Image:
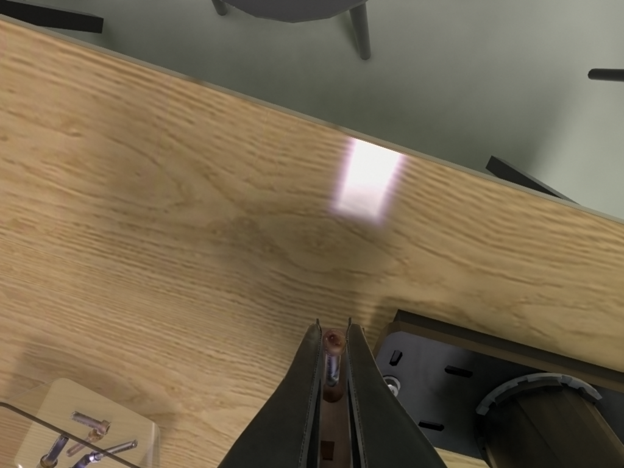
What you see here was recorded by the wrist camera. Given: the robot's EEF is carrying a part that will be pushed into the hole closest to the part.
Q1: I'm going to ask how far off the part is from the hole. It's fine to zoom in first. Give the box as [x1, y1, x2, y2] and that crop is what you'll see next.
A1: [280, 330, 380, 430]
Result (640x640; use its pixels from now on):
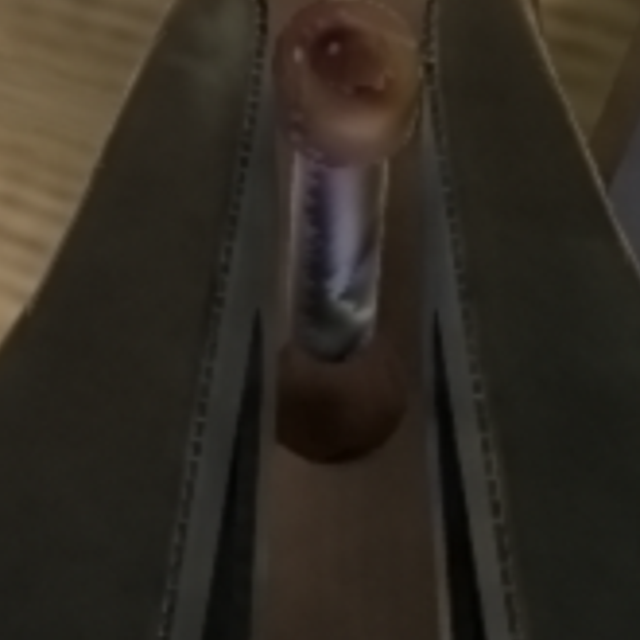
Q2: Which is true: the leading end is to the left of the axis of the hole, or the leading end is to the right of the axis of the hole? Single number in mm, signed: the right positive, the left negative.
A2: 1
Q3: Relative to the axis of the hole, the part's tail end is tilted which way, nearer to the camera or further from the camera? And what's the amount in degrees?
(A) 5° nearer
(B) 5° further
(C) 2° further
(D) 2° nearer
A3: D
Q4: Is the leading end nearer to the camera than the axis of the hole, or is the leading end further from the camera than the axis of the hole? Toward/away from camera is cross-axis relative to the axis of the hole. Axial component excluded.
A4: Further
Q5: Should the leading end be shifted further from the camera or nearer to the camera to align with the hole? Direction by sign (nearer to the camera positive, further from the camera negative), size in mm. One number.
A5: 3
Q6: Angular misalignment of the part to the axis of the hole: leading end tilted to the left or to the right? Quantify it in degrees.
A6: Left, 9°
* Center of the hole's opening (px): (333, 393)
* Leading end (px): (330, 328)
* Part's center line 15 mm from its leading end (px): (337, 191)
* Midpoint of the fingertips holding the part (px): (345, 28)
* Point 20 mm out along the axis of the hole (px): (287, 210)
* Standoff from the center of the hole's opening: 2 mm
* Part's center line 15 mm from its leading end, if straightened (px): (297, 191)
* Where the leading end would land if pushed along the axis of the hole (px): (335, 347)
